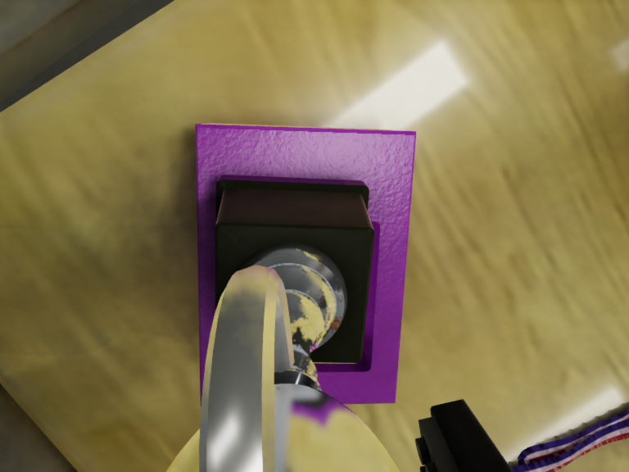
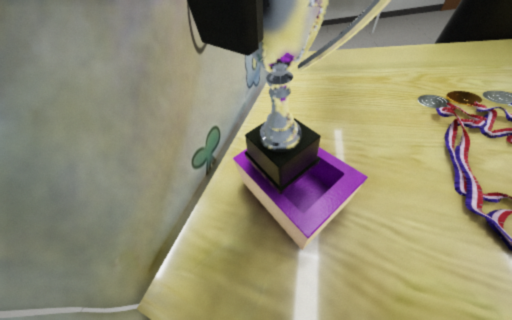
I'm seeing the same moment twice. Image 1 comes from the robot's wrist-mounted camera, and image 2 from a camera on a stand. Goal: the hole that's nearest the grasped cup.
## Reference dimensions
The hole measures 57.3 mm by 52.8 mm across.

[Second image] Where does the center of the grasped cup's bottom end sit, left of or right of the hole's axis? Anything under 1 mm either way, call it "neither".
left
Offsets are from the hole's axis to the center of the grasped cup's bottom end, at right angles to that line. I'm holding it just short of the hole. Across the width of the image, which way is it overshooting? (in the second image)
To the left.
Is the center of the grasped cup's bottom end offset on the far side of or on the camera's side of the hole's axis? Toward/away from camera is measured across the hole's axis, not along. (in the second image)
far side
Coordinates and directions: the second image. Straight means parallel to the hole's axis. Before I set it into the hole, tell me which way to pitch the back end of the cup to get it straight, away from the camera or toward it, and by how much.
Away from the camera by 4°
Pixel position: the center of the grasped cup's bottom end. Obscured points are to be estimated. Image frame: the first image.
(289, 253)
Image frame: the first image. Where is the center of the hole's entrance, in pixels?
(302, 299)
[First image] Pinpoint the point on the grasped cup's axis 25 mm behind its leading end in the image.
(291, 283)
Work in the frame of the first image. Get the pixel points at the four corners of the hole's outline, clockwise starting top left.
(227, 218), (380, 221), (370, 371), (228, 373)
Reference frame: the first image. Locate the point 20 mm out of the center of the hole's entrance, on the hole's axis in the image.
(306, 320)
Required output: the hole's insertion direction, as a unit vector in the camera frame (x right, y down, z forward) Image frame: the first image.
[-0.09, -0.22, 0.97]
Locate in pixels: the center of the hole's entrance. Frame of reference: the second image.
(298, 171)
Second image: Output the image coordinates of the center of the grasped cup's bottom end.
(280, 159)
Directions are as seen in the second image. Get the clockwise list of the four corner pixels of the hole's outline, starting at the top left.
(257, 169), (295, 141), (345, 173), (303, 214)
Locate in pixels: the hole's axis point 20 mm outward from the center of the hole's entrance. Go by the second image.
(300, 158)
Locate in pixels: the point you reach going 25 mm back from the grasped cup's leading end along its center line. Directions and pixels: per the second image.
(281, 143)
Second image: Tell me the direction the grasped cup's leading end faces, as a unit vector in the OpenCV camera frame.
[0.11, 0.55, 0.83]
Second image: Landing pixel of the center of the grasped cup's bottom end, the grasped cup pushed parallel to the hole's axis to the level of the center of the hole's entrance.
(280, 163)
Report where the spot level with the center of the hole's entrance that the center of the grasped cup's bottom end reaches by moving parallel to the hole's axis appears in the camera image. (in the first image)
(289, 249)
